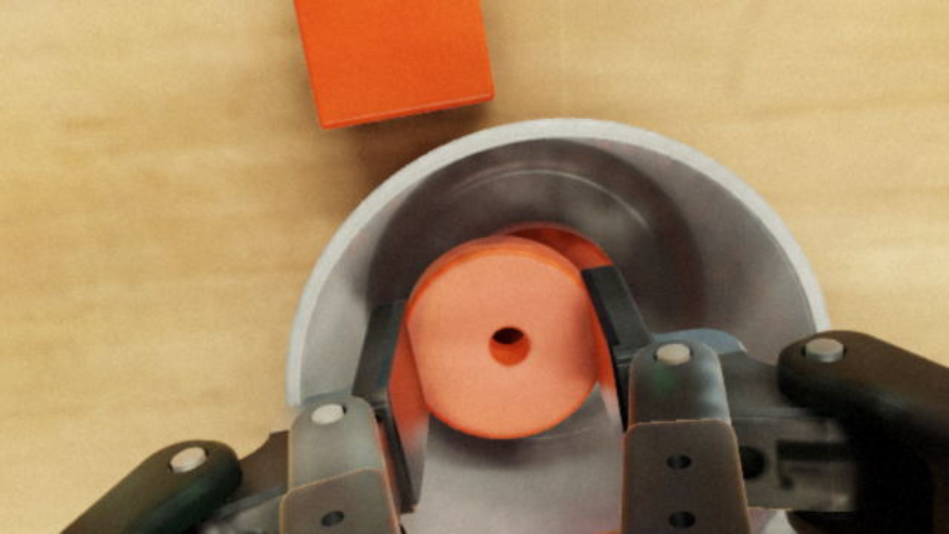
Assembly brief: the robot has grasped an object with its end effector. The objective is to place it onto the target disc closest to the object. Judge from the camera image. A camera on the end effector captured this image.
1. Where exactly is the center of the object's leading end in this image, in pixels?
[501, 328]
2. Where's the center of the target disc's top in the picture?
[539, 316]
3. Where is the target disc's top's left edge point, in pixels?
[451, 334]
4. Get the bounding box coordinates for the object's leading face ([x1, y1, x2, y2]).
[404, 234, 597, 415]
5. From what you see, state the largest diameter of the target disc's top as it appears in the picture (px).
180 px
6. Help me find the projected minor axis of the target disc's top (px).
169 px
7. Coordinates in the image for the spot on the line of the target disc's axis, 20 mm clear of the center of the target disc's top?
[548, 347]
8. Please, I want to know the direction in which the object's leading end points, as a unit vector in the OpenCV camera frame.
[0.00, -0.29, 0.96]
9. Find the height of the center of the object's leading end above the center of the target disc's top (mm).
14.2 mm
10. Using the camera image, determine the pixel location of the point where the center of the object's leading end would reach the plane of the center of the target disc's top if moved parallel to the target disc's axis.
[498, 307]
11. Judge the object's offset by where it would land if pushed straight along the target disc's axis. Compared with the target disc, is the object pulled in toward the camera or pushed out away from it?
Pulled in
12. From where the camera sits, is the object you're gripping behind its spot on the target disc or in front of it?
In front
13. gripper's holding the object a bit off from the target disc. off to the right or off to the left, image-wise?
to the left
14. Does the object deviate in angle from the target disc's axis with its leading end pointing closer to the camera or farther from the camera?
closer
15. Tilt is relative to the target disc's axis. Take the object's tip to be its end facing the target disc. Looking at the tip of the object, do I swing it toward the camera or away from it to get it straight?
Away
